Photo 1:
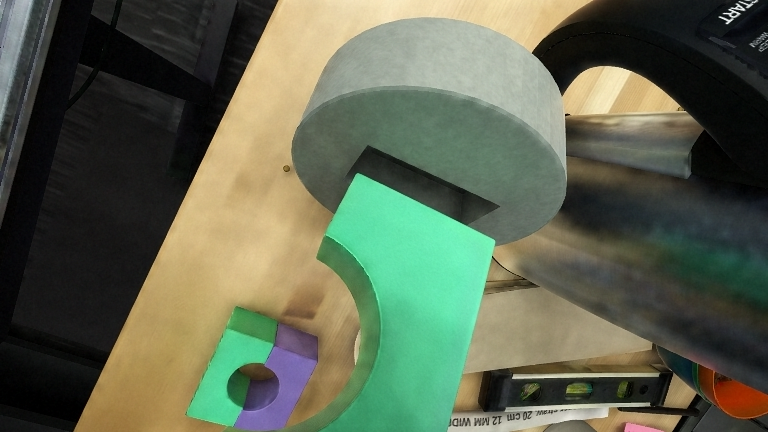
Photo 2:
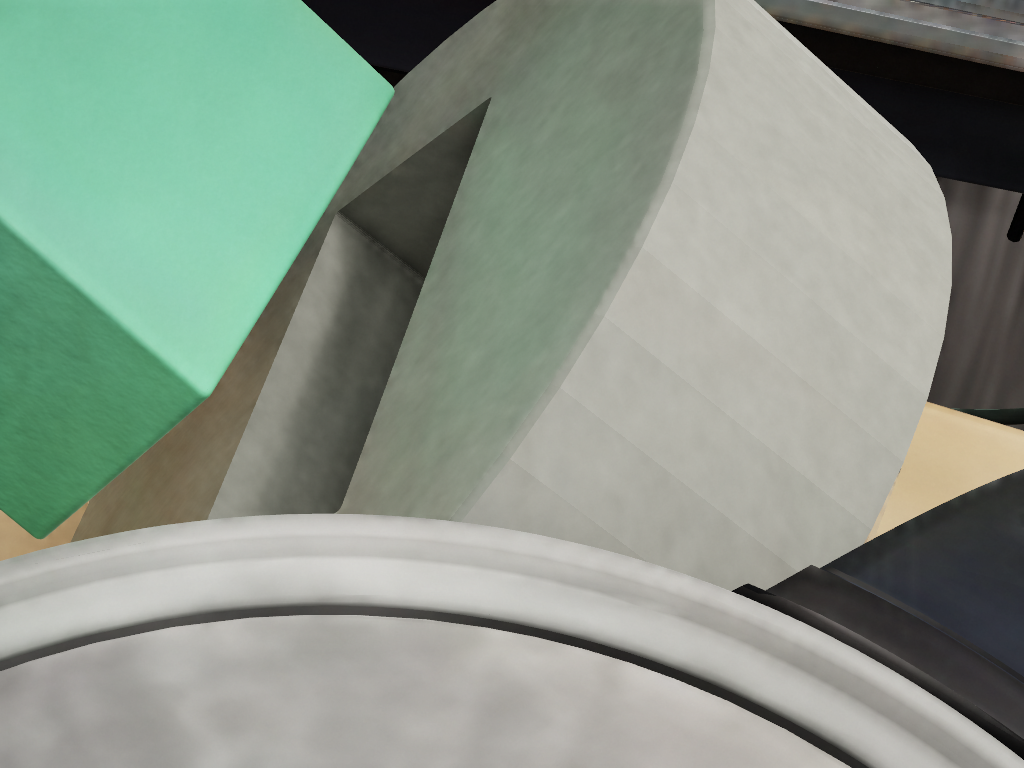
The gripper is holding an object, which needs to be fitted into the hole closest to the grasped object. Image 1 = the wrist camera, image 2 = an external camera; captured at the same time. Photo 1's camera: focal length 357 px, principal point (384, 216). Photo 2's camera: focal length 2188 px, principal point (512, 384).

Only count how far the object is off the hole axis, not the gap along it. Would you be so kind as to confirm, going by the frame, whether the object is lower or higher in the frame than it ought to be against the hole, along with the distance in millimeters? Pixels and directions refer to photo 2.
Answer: Lower, 4.2 mm
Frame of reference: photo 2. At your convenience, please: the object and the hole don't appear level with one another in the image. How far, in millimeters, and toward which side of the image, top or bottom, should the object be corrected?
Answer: Toward the top, 4.2 mm
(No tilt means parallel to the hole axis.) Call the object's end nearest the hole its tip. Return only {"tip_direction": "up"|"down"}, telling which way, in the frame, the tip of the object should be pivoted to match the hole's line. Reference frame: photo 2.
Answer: {"tip_direction": "up"}
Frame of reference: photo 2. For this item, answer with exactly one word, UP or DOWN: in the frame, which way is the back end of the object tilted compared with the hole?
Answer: UP
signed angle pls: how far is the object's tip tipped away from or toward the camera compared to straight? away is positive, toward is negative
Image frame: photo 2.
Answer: -7°
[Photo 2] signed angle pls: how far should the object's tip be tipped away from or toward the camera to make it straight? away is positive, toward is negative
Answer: +7°
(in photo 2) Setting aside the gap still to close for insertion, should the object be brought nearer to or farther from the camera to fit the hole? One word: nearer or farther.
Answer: nearer
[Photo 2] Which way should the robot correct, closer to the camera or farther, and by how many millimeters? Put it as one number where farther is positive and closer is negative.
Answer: -1.3 mm
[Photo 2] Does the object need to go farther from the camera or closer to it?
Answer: Closer to the camera, by 1.3 mm.
